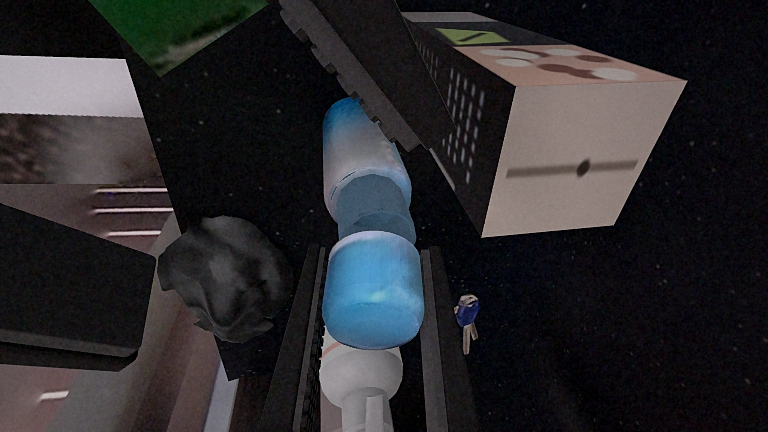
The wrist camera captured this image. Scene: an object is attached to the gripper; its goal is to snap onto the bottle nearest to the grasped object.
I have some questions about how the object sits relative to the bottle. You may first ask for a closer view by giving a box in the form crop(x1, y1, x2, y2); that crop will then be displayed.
crop(250, 160, 480, 390)
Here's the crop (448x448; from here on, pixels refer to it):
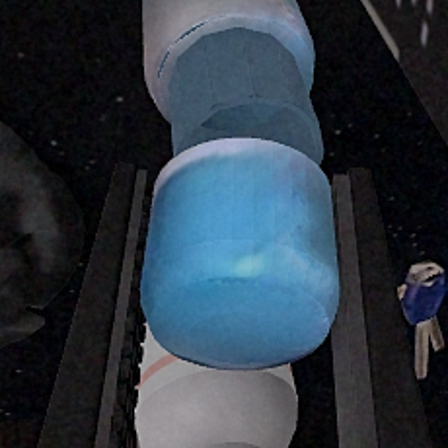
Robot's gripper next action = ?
Tilt the object's rear end 9° to the right and 5° nearer to the camera, pivoting on its leading end. Move the object 3 mm to the right and 7 mm nearer to the camera. Then slide it straight on.
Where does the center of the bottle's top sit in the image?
(250, 158)
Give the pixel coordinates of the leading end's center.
(242, 201)
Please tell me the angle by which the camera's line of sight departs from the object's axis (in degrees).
50°
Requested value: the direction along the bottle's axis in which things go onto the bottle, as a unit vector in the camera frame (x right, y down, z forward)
[-0.15, -0.58, 0.80]
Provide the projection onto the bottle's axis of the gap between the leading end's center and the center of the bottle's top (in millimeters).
5 mm
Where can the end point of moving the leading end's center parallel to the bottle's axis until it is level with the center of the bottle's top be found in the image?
(239, 185)
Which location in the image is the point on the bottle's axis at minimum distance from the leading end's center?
(253, 173)
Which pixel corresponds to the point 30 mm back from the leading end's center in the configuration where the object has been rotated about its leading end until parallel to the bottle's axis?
(264, 315)
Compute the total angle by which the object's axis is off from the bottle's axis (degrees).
10°
